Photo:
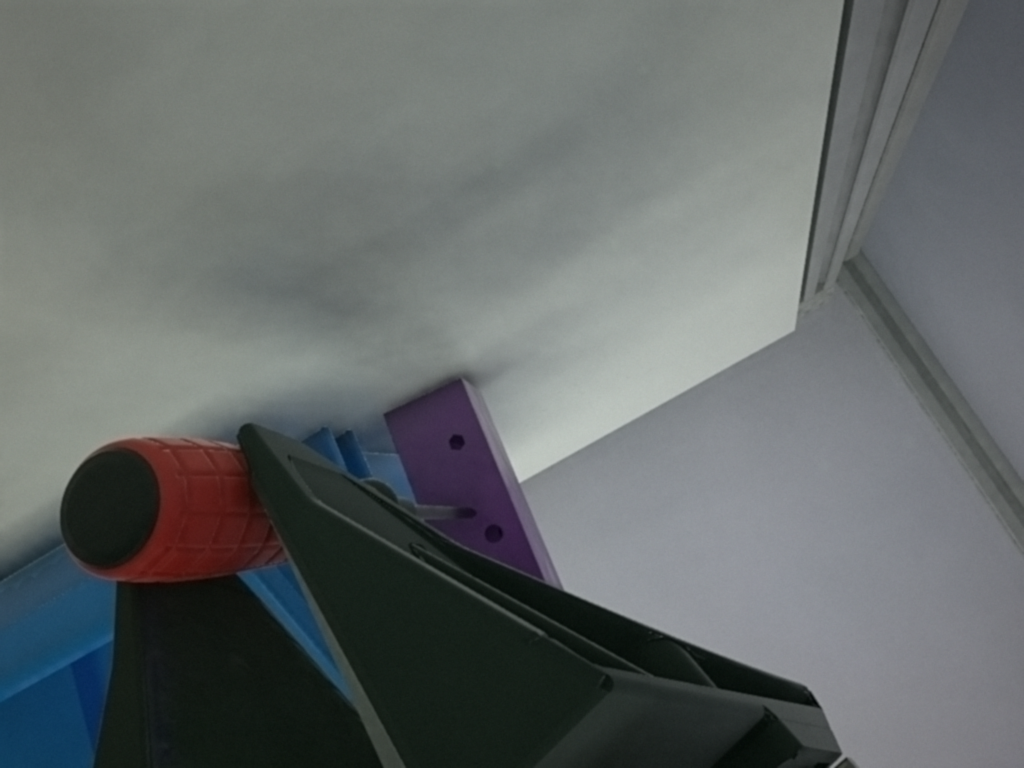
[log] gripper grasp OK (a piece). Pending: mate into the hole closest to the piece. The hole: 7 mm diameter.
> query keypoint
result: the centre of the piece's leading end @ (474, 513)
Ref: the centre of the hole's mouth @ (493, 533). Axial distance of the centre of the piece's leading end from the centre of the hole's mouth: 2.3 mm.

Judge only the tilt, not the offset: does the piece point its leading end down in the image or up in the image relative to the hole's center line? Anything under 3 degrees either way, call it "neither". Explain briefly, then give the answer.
Leading end at (474, 513)
50 mm back along its center line: (423, 512)
If it were straight, that would be at (436, 515)
The difference has a component of 3.2 px up in the image
At about 3.36 px/mm, that's 3.2 / 3.36 = 1.0 mm
Its back end leans asin(1.0 / 50) = 1° that way, so its leading end points down in the image
=> neither

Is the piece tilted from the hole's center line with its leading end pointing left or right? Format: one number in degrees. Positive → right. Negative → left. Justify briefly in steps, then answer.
Leading end at (474, 513)
50 mm back along its center line: (423, 512)
If it were straight, that would be at (436, 515)
The difference has a component of 13.7 px left
At about 3.17 px/mm, that's 13.7 / 3.17 = 4.3 mm
Its back end leans asin(4.3 / 50) = 5° that way, so its leading end points right
=> 5

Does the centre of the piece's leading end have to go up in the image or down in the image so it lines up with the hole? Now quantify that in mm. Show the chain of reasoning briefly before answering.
Leading end at (474, 513), hole at (493, 533)
Gap along the axis ≈ 2.3 mm
Pushed straight in, it lands at (476, 513)
Its miss has a component of 20.4 px up in the image
Scale that way ≈ 2.7 px/mm
Offset = 20.4 / 2.7 = 7.6 mm
=> Down, 7.6 mm
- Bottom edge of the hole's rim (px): (493, 543)
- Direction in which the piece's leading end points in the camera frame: [0.26, 0.19, 0.95]
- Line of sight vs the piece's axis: 18 degrees
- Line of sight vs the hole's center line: 12 degrees
